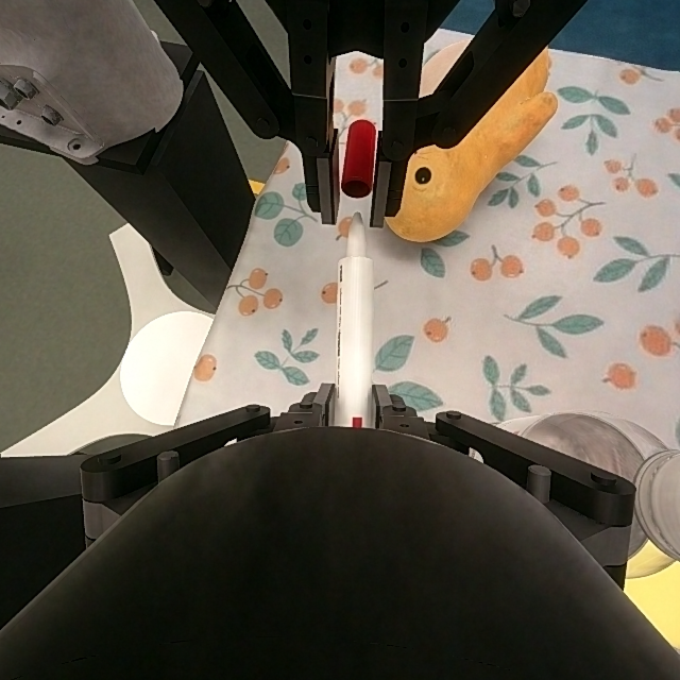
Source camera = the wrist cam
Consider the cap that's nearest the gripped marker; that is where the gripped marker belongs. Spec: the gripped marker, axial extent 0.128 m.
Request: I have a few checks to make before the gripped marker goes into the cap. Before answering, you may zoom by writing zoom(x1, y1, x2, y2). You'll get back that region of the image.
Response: zoom(300, 160, 420, 280)
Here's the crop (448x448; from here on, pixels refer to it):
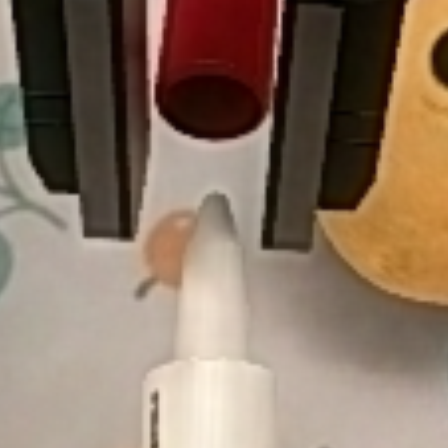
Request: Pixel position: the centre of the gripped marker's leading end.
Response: (215, 196)
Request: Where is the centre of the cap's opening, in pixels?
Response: (211, 108)
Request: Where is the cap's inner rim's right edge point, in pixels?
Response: (261, 113)
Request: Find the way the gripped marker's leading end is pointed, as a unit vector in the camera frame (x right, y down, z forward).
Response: [0.03, -0.99, 0.14]
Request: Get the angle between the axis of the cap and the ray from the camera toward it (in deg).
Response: 52 degrees
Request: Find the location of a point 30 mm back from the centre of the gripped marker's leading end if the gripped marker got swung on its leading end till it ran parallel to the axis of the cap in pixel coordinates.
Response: (195, 397)
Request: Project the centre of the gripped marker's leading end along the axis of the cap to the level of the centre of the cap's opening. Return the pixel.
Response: (224, 109)
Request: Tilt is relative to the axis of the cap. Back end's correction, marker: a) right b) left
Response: b
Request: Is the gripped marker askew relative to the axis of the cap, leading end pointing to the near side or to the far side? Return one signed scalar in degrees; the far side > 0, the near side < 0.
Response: -7
